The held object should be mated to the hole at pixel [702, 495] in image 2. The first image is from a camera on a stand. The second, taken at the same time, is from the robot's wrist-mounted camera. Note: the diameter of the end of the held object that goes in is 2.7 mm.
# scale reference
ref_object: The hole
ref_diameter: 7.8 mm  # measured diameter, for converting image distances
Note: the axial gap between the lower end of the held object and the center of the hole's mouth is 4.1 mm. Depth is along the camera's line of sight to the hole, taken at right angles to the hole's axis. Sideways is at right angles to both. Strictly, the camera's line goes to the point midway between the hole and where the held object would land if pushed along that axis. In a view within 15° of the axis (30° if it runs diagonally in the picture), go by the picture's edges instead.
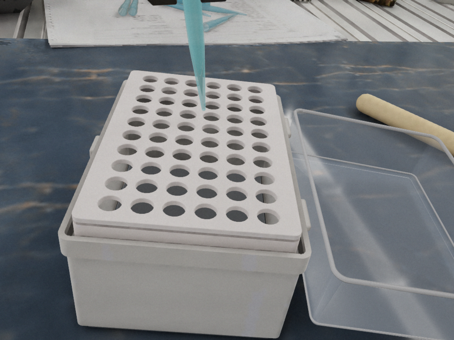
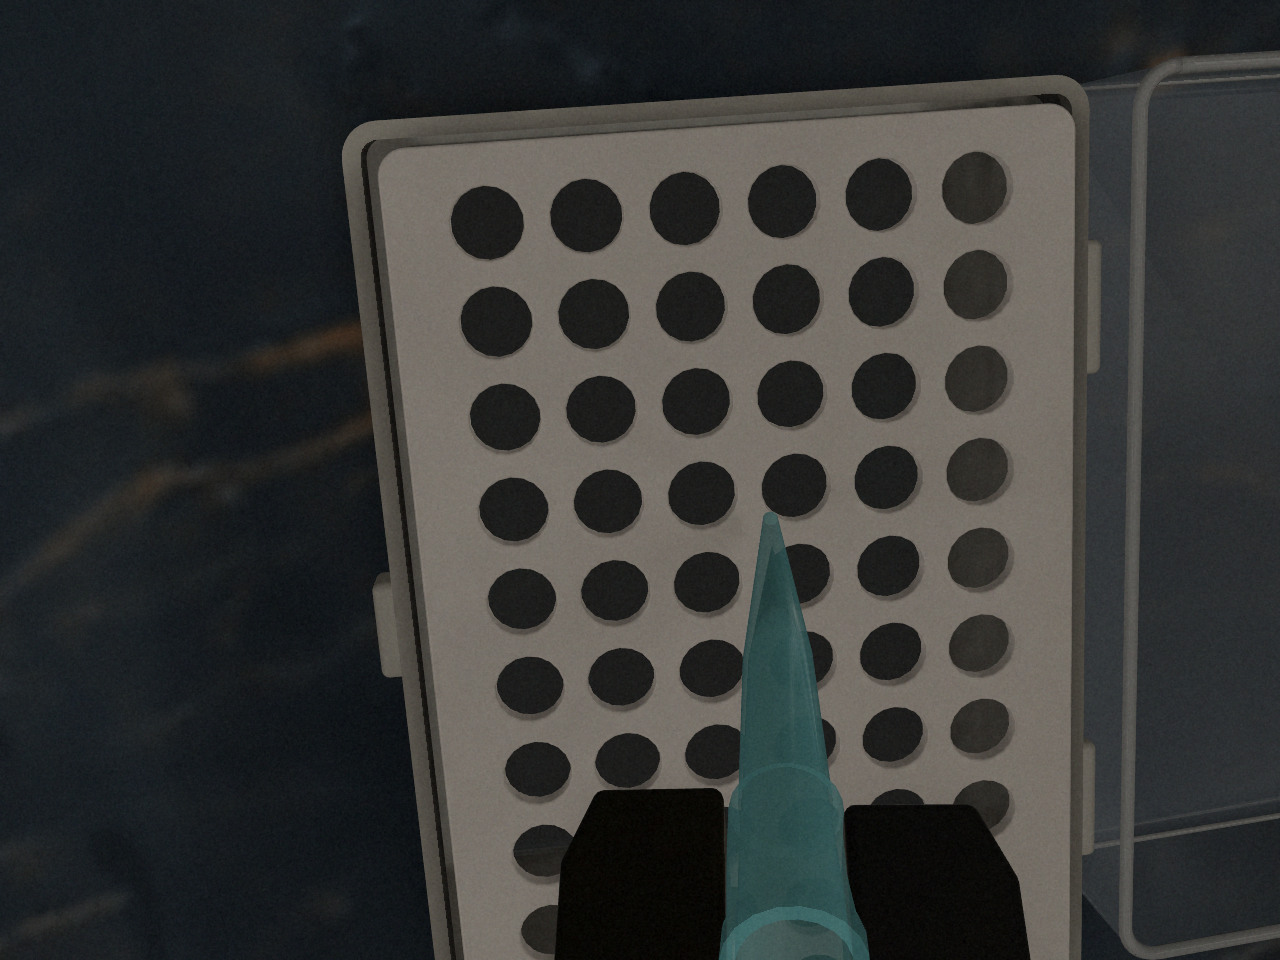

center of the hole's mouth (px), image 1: (188, 114)
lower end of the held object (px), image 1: (203, 109)
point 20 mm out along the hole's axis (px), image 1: (190, 72)
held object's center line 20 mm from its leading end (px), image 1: (199, 70)
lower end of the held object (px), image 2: (770, 518)
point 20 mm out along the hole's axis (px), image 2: (728, 544)
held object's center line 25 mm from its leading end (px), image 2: (776, 626)
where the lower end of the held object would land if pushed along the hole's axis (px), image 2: (763, 508)
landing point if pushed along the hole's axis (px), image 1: (203, 118)

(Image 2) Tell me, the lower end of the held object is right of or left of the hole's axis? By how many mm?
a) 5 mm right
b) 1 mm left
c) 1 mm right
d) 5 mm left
a

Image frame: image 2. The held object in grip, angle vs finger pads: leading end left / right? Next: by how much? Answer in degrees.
1° left

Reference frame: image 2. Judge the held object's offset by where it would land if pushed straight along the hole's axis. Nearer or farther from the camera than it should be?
farther

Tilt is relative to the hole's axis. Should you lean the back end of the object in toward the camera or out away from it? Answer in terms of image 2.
toward

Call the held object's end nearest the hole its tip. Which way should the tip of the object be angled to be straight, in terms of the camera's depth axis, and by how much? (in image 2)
Away from the camera, 3°

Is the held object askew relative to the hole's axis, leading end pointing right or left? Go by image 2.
right
